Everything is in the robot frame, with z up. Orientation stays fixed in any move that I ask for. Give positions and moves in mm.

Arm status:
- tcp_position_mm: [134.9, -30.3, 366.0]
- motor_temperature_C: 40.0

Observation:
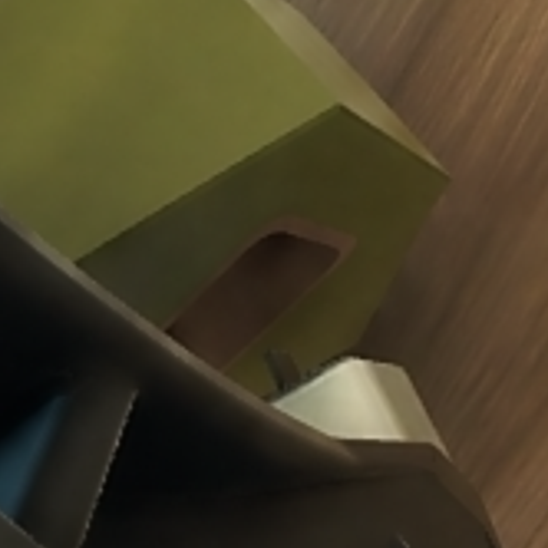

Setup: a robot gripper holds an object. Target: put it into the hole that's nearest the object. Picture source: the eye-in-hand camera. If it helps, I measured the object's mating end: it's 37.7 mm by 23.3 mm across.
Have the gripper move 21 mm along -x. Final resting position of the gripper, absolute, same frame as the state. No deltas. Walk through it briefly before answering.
Now at [134.9, -30.3, 366.0]
Move by [-21.0, 0.0, 0.0]
x: 134.9 - 21.0 = 113.9
y: -30.3 + 0.0 = -30.3
z: 366.0 + 0.0 = 366.0
Answer: [113.9, -30.3, 366.0]
